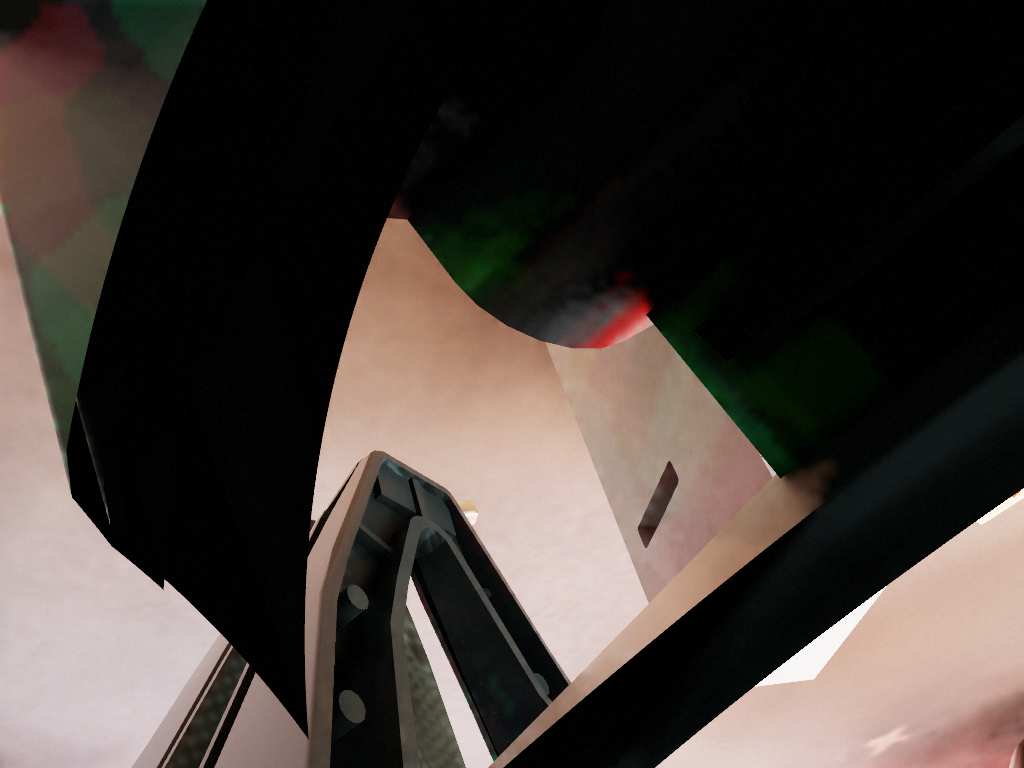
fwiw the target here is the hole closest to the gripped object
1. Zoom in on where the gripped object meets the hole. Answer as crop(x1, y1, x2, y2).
crop(390, 320, 760, 690)
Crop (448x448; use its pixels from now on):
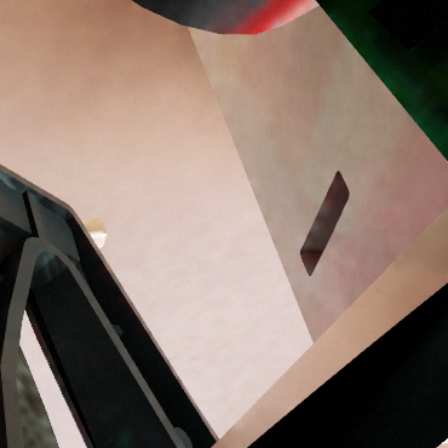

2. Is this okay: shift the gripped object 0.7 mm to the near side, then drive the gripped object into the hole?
No. That move goes the wrong way. Swing the gripped object's tail end 4° toward the top of the picture and 3° to the far side, pivoting on its leading end. Turn it 3° counterclockwise, as seen from its tail end. Move the gripped object 0.7 mm to the far side. Then push it straight in.

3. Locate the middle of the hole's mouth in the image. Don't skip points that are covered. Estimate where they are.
[323, 225]

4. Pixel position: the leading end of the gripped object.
[103, 232]

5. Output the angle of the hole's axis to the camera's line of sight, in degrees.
63°

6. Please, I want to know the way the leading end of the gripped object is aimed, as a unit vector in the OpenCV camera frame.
[0.93, -0.06, 0.37]

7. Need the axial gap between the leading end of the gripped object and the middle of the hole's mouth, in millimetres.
27.5 mm

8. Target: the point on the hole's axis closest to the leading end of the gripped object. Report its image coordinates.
[101, 237]

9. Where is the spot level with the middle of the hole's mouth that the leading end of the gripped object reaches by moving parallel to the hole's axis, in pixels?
[326, 220]
